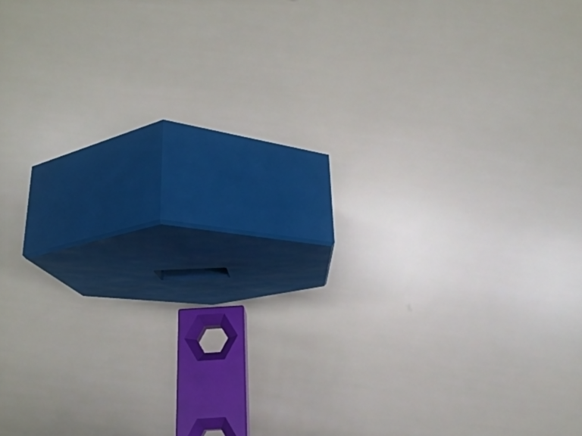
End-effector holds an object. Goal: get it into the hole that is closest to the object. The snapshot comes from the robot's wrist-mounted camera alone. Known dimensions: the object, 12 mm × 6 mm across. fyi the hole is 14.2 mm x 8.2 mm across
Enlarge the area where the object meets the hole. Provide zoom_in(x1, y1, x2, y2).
zoom_in(60, 136, 360, 436)
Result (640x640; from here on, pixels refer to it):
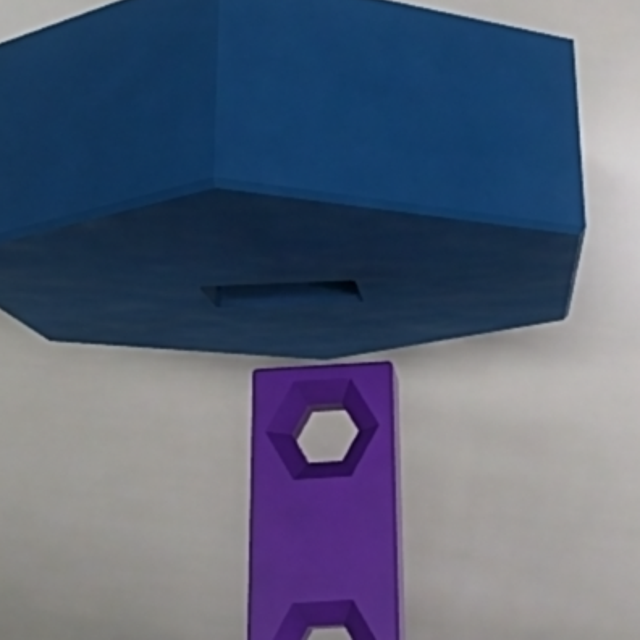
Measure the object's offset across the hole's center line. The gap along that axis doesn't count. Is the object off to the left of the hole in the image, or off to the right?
It's off to the right.
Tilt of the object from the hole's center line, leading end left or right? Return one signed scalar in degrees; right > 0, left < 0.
0
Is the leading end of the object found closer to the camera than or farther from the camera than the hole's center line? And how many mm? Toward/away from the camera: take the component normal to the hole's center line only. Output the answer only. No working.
6.5 mm closer
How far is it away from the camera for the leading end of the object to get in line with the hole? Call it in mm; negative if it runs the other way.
6.5
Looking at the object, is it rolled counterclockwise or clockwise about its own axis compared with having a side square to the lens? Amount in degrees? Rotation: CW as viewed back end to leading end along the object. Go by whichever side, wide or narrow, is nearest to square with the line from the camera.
8 degrees counterclockwise
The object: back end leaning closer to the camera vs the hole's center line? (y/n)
Yes
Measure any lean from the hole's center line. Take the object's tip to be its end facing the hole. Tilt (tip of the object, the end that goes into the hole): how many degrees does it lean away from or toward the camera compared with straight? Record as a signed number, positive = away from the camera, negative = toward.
4°
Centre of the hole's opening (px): (283, 294)
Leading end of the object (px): (327, 373)
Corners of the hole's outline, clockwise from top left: (198, 286), (354, 280), (363, 301), (216, 307)
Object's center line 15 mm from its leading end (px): (327, 550)
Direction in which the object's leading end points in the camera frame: [-0.05, -0.91, 0.40]
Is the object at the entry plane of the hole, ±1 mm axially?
No
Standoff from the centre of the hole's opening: 8.8 mm
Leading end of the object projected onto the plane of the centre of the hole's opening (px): (327, 276)
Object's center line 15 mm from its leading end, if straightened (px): (326, 551)
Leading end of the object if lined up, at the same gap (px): (282, 387)
